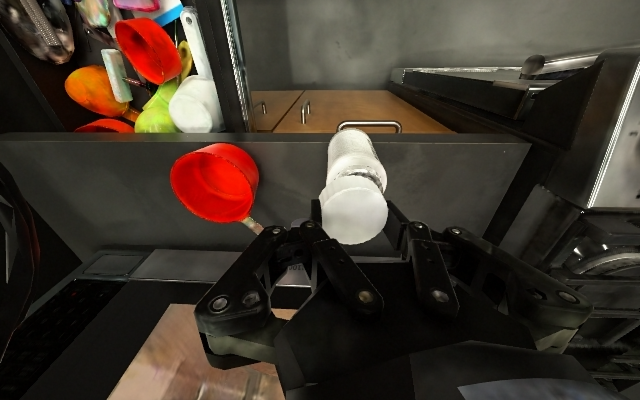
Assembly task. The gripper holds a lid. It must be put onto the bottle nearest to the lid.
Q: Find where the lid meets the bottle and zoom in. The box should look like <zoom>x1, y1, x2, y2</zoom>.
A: <zoom>290, 140, 400, 250</zoom>
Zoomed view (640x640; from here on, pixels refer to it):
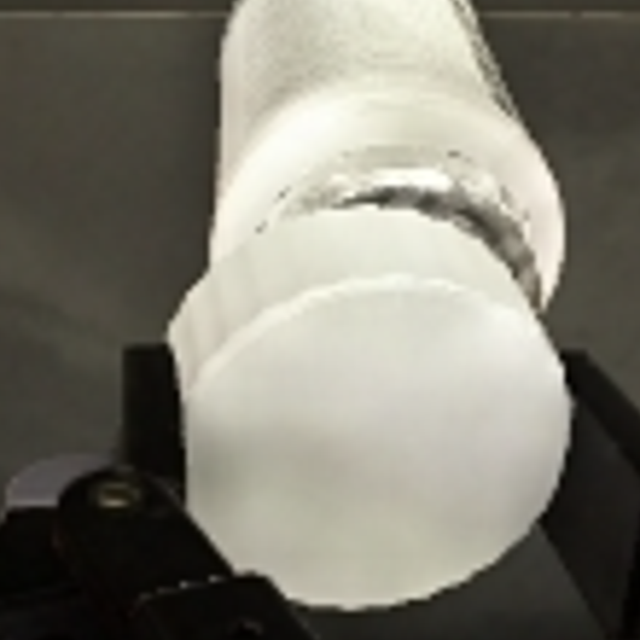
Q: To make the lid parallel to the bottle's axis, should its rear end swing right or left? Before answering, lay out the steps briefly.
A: Leading end at (346, 377)
10 mm back along its center line: (359, 418)
If it were straight, that would be at (351, 421)
The difference has a component of 8.5 px right
At about 7.81 px/mm, that's 8.5 / 7.81 = 1.1 mm
Its rear end leans asin(1.1 / 10) = 6° that way, so its leading end points left
Answer: left
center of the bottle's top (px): (395, 306)
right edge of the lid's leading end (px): (534, 337)
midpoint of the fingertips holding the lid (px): (346, 402)
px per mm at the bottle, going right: 7.2
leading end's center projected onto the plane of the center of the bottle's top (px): (340, 330)
